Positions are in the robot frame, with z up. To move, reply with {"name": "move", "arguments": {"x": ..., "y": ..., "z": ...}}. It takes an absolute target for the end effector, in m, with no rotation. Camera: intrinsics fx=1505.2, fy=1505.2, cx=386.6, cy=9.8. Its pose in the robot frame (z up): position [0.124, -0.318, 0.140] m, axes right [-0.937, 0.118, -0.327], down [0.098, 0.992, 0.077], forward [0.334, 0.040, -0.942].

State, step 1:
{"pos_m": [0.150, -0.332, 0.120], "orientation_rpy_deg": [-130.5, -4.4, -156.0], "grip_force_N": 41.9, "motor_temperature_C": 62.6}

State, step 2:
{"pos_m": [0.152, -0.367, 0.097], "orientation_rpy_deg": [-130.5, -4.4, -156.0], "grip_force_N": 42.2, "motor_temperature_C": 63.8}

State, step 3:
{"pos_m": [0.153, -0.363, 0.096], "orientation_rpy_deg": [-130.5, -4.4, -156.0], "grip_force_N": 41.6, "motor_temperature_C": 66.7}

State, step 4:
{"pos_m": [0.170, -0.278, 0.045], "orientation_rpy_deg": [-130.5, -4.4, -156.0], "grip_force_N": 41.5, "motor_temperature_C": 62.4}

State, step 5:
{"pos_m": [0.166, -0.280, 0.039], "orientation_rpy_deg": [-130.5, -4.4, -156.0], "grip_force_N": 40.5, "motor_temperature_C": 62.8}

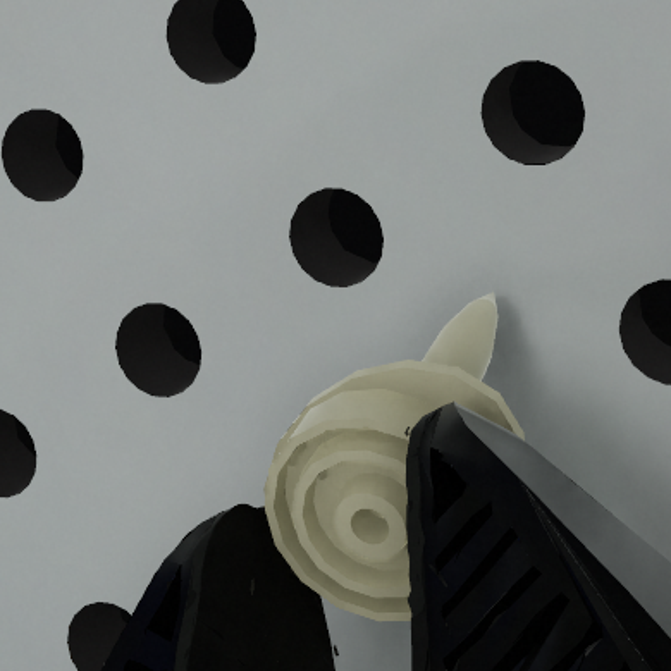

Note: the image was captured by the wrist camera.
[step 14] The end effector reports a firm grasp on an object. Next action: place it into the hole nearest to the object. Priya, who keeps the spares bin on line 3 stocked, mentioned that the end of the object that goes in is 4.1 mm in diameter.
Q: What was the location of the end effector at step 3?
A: [0.153, -0.363, 0.096]
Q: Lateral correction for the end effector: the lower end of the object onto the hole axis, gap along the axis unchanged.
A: {"name": "move", "arguments": {"x": 0.161, "y": -0.296, "z": 0.039}}
